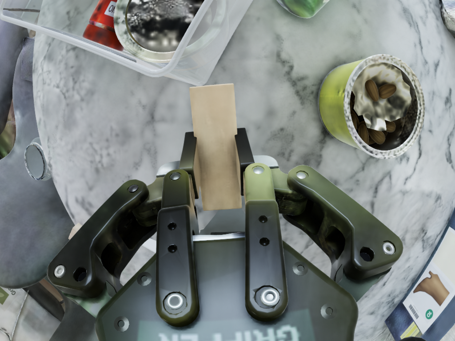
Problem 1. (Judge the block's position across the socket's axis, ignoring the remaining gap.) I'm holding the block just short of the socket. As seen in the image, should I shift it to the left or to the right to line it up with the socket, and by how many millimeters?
To the right, 3 mm

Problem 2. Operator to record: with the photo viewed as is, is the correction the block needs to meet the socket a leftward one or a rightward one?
Rightward

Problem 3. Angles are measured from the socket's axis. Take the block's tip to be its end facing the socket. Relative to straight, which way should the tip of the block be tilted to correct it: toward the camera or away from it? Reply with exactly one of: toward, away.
toward
